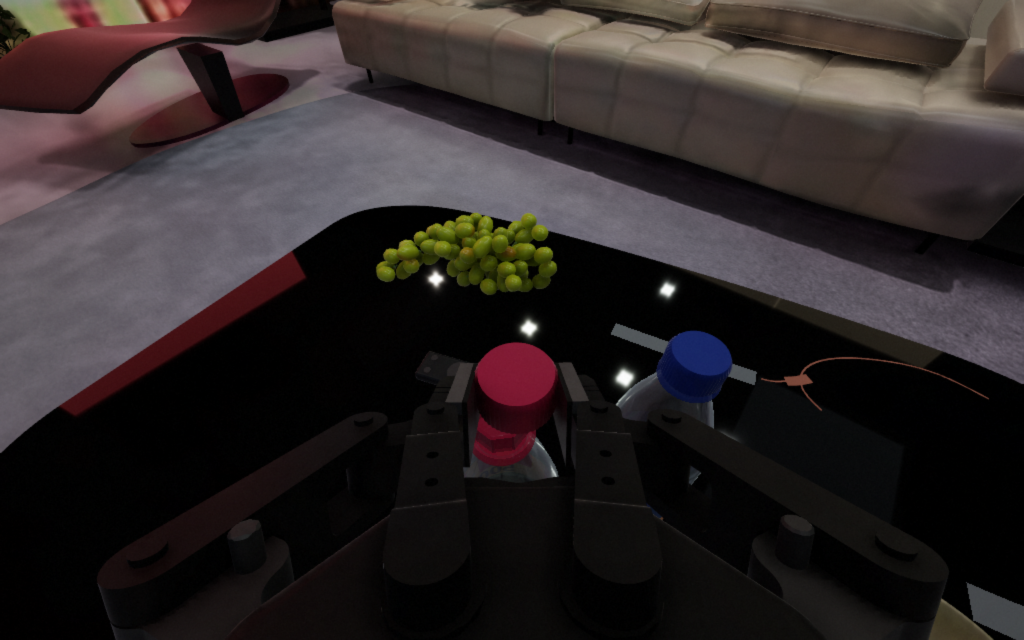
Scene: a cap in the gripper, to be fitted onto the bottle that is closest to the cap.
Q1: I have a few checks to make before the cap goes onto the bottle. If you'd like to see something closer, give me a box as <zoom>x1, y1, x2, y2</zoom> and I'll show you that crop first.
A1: <zoom>450, 330, 640, 520</zoom>
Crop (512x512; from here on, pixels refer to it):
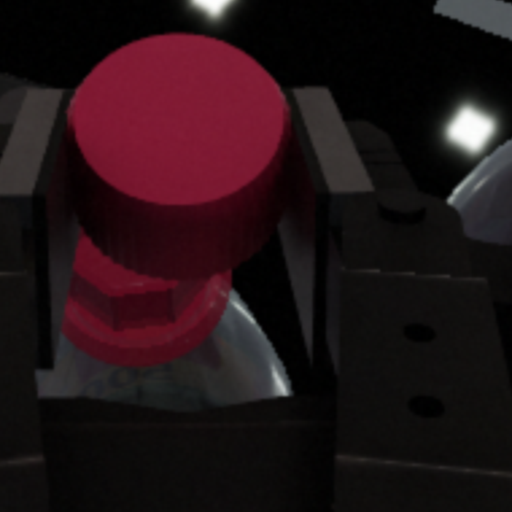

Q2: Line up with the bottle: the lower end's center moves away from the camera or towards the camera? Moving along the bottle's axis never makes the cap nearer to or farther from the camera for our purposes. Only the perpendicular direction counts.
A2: Away

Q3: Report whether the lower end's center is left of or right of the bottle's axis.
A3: Right

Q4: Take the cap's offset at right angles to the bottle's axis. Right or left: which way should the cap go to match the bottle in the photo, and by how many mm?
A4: Left, 7.1 mm

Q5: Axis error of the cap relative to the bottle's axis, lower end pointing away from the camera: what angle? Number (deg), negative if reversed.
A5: -1

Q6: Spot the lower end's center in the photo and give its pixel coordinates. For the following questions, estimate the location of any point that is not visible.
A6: [179, 181]

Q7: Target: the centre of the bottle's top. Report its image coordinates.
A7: [133, 224]

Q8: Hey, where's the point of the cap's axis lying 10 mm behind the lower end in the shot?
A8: [178, 140]

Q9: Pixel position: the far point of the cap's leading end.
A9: [172, 94]

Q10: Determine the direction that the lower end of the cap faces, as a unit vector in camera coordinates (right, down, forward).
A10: [0.01, 0.69, 0.73]

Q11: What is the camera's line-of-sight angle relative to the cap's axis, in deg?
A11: 33

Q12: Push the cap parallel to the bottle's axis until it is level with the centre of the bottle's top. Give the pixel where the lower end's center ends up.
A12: [181, 258]
